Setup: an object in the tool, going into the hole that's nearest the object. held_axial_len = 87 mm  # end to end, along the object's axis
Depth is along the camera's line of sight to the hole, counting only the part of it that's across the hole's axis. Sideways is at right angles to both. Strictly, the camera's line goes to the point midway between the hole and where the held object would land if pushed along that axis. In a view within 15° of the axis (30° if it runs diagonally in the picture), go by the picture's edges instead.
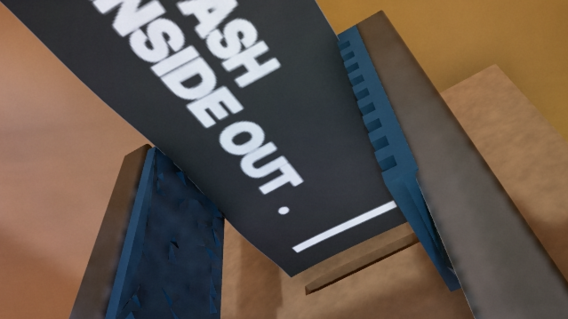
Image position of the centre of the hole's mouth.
[376, 255]

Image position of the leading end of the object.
[359, 244]

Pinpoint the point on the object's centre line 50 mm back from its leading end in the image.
[246, 102]

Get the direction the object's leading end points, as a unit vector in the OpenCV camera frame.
[0.46, 0.58, 0.67]

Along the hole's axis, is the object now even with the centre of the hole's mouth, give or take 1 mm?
No

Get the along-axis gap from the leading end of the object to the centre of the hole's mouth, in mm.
8.4 mm

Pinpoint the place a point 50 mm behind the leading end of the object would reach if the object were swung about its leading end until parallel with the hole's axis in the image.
[242, 95]

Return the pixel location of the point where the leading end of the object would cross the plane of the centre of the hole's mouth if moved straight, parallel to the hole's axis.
[373, 262]

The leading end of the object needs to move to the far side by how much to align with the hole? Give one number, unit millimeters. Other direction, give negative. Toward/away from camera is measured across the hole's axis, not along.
+1.2

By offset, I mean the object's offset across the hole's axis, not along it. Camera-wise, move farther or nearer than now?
Farther

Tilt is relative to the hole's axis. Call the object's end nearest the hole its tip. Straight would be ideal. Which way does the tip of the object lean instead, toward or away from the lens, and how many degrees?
Away from the lens, 4.1°

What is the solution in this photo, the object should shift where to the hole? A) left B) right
B

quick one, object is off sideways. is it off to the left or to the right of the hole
to the left
